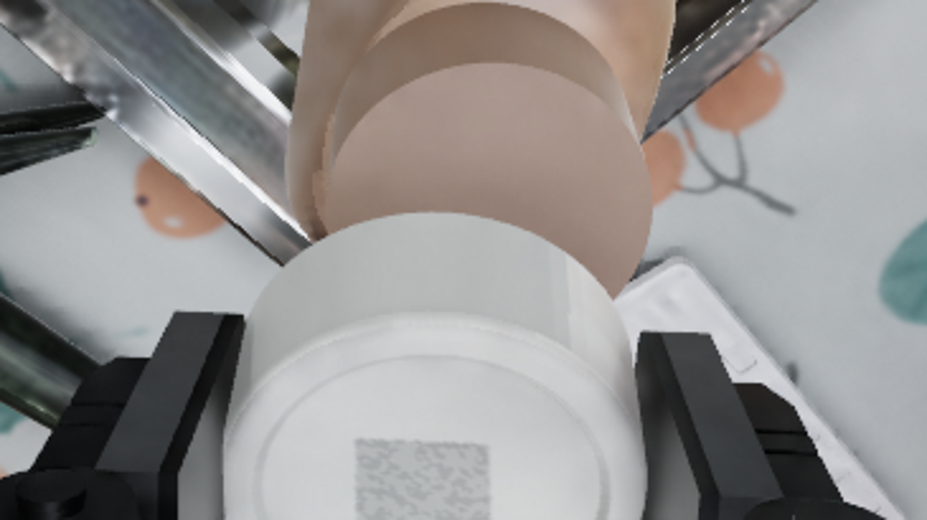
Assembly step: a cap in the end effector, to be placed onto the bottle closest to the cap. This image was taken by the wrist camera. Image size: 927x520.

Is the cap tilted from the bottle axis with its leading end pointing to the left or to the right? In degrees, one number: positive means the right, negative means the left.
2
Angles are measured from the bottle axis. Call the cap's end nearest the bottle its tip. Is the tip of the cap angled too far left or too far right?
Too far right
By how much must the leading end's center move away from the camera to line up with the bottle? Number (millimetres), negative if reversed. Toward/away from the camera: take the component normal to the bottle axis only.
-9.8
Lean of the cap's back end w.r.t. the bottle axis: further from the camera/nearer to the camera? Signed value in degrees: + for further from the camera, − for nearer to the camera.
4
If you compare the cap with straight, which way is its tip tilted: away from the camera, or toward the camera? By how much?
Toward the camera, 4 degrees
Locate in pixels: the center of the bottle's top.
(489, 214)
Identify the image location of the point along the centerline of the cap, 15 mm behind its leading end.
(432, 476)
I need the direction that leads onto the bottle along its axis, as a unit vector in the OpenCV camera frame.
[-0.03, -0.40, 0.92]
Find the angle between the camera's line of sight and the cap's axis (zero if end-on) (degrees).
39°
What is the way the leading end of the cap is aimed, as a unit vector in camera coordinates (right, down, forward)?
[0.00, -0.45, 0.89]
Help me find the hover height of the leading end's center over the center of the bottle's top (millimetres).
16.3 mm
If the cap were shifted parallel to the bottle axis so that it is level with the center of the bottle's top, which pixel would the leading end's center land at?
(432, 293)
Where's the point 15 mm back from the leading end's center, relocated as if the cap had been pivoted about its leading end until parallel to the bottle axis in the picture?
(437, 469)
